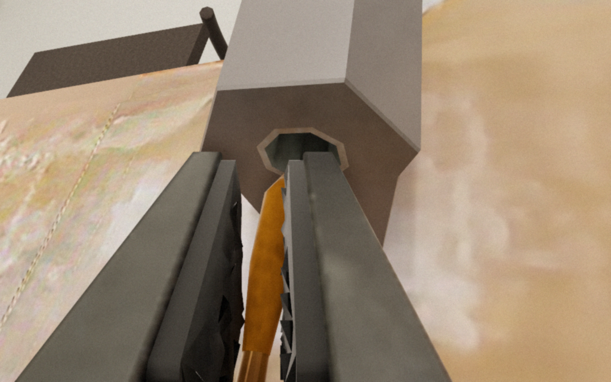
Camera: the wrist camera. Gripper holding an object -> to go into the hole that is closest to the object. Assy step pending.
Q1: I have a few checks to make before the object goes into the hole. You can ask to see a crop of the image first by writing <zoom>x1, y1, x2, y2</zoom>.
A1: <zoom>180, 90, 420, 330</zoom>
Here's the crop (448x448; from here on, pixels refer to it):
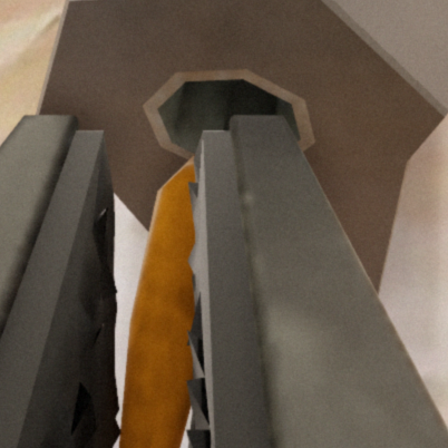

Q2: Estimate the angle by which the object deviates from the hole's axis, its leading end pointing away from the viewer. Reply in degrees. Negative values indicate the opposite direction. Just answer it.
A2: -7

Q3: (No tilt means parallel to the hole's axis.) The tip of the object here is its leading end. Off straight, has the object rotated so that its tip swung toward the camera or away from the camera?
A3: Toward the camera

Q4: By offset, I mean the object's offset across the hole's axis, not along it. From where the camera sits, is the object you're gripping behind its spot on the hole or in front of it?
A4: Behind

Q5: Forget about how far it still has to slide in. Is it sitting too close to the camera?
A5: No
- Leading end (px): [201, 147]
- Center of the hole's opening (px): [229, 124]
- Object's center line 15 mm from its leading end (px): [173, 306]
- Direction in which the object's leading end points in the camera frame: [0.14, -0.89, 0.44]
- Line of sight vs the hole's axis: 53°

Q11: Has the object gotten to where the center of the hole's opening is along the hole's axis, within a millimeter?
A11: Yes
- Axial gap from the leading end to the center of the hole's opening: 0 mm
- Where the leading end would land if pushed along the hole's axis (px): [202, 144]
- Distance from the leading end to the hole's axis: 4 mm
